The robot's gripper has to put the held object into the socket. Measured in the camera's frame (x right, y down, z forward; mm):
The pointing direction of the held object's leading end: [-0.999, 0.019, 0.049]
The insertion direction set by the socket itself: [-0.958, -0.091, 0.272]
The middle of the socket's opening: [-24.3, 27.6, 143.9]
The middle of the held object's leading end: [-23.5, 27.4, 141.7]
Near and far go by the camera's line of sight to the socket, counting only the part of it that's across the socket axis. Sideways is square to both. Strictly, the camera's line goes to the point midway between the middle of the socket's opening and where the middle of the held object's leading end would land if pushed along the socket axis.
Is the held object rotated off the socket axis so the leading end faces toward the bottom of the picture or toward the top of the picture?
down

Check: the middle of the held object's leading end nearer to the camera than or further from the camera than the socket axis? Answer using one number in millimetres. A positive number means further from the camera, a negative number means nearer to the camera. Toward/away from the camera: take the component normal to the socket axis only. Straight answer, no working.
-1.9

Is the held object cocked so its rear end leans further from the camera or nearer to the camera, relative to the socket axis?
further
